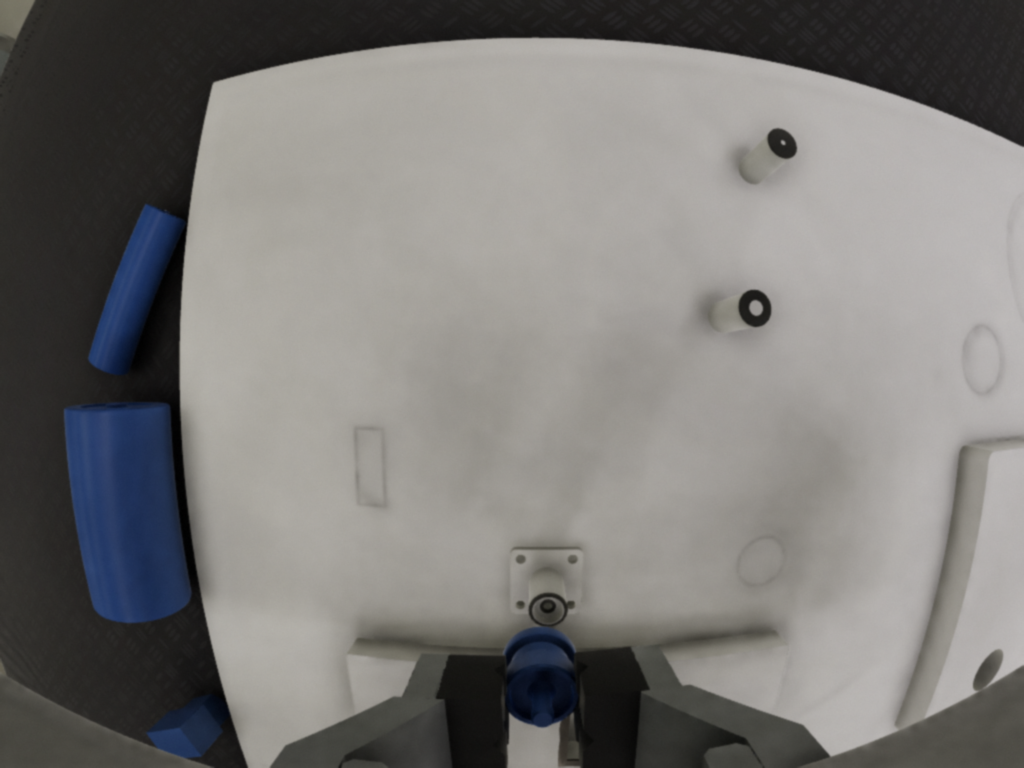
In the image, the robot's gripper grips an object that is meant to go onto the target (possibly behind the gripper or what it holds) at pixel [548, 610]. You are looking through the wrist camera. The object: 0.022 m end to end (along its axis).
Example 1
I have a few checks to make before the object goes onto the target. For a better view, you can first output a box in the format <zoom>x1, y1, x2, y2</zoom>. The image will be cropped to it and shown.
<zoom>410, 538, 640, 768</zoom>
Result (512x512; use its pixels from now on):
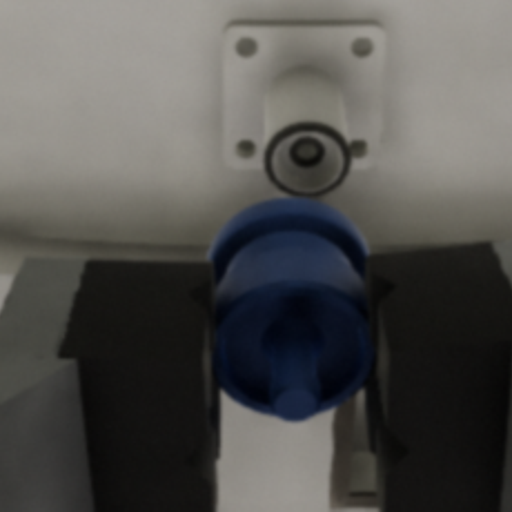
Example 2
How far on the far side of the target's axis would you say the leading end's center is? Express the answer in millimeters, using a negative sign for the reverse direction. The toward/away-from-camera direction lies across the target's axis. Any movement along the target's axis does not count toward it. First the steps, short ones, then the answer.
Leading end at (288, 265), target at (307, 162)
Gap along the axis ≈ 10.3 mm
Pushed straight on, it lands at (286, 210)
Its miss has a component of 46.9 px further from the camera
Scale that way ≈ 8.77 px/mm
Offset = 46.9 / 8.77 = 5.3 mm
Final answer: +5.3
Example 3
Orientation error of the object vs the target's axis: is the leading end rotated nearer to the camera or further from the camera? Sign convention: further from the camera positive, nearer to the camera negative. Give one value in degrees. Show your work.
If it were straight, the object would be seen about 33° from end-on
It's seen about 29° from end-on
Its rear end leans 33 - 29 = 4° nearer to the camera, so its leading end points further from the camera
Final answer: +4
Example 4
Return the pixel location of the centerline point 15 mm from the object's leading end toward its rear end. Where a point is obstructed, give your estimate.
(293, 353)
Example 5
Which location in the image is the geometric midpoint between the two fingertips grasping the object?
(290, 320)
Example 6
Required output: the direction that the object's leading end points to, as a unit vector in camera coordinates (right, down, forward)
[0.03, 0.05, 1.00]
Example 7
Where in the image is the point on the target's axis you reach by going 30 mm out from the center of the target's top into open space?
(320, 345)
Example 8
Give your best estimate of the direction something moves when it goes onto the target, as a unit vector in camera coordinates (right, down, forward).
[0.04, -0.03, 1.00]
